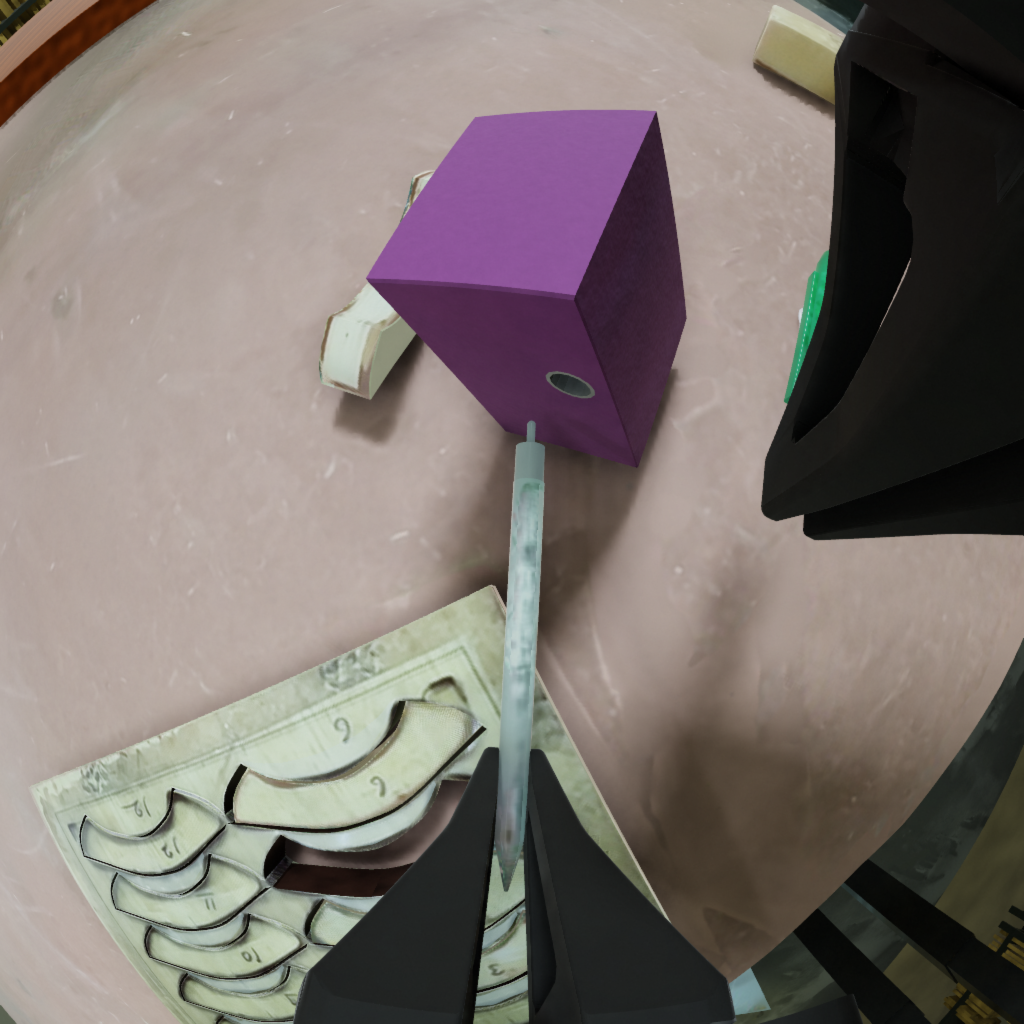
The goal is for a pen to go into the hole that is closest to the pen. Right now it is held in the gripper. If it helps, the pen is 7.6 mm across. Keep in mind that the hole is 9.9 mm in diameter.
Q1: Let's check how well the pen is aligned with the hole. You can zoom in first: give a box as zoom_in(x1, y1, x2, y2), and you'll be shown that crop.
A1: zoom_in(430, 360, 630, 560)
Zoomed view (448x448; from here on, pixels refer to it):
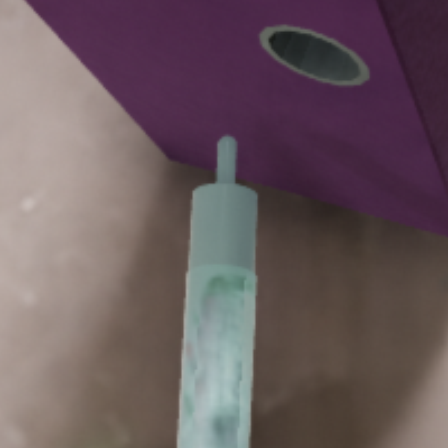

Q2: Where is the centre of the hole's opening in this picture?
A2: [314, 56]

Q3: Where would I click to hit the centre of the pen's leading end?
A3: [227, 136]

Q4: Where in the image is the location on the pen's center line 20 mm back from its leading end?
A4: [219, 305]

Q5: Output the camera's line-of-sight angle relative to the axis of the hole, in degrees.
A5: 67.4

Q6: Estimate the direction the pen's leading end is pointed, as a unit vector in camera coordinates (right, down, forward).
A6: [0.05, -0.97, 0.23]

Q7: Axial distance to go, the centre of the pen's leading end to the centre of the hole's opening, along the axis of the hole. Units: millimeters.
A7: 6.0 mm

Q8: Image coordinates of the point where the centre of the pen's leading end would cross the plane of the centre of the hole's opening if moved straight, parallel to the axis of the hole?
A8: [246, 90]

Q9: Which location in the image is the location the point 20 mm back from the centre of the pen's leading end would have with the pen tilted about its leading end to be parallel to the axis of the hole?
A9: [161, 297]

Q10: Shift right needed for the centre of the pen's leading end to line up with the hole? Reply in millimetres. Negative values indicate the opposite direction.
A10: 5.3

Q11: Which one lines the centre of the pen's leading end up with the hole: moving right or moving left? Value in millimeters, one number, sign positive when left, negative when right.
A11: -5.3

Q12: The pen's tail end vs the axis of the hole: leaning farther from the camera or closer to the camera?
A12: closer

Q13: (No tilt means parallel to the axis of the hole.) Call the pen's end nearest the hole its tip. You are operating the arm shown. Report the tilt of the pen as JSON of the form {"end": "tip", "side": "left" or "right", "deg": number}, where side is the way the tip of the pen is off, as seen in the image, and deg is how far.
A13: {"end": "tip", "side": "left", "deg": 18.2}

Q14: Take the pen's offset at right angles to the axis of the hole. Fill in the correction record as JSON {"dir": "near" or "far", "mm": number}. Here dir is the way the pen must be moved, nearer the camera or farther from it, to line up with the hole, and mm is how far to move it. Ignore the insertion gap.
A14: {"dir": "near", "mm": 17.2}

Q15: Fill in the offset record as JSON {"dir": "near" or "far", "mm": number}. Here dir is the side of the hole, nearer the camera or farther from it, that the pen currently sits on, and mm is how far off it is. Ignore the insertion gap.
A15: {"dir": "far", "mm": 17.2}
